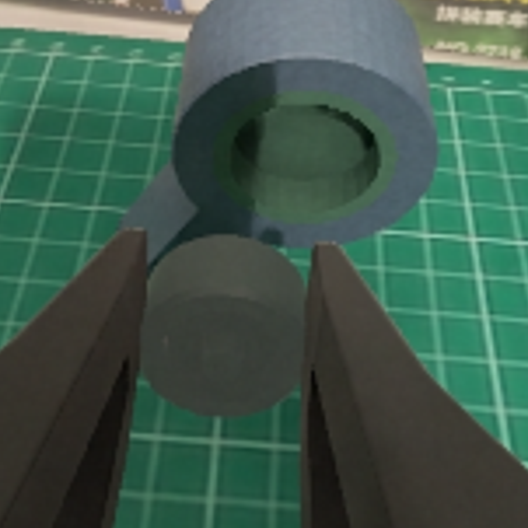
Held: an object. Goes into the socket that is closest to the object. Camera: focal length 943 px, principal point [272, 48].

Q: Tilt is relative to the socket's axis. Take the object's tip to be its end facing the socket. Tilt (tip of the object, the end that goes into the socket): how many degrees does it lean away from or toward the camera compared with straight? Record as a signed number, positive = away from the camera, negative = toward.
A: 11°
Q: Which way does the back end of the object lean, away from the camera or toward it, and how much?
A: Toward the camera, 11 degrees.
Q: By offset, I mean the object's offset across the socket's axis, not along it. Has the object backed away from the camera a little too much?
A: No
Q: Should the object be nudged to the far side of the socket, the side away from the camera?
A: Yes
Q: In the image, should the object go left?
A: No
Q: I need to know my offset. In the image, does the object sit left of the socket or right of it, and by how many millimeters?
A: Left of it, 11 mm
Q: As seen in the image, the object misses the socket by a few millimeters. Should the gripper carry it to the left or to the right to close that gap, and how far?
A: To the right, 11 mm
